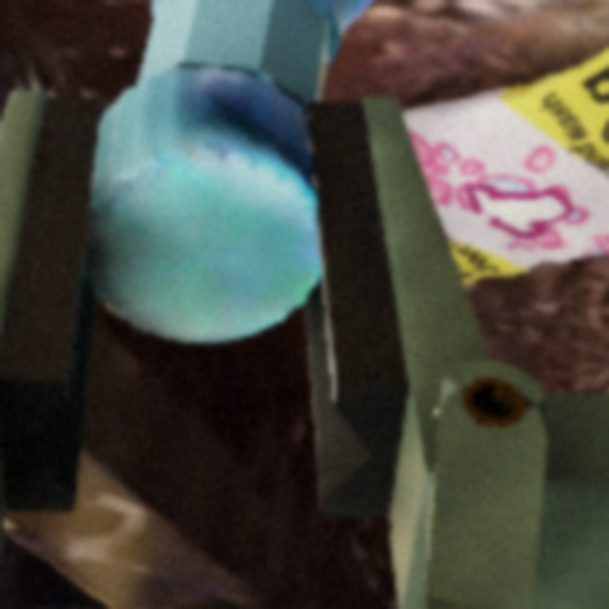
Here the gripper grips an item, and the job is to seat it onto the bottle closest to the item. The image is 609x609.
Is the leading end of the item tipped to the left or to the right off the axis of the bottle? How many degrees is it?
7° left
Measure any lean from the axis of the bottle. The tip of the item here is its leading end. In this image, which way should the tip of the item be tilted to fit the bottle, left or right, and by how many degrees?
Right, 7 degrees
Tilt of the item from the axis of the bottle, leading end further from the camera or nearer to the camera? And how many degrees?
23° further
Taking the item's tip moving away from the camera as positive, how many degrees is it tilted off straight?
23°
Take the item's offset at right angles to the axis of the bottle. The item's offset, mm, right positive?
-1.9 mm
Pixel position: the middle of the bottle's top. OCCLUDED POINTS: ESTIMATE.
(226, 119)
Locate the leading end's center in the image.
(203, 163)
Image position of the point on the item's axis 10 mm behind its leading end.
(203, 208)
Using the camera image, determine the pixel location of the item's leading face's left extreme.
(88, 147)
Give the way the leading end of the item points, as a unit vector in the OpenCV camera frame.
[0.01, -0.51, 0.86]
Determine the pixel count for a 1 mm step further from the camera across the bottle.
4.0
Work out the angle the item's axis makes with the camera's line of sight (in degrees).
36
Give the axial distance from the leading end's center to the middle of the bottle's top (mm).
7.6
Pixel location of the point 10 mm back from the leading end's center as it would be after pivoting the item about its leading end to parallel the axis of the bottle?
(190, 226)
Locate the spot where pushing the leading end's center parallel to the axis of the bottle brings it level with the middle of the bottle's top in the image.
(213, 117)
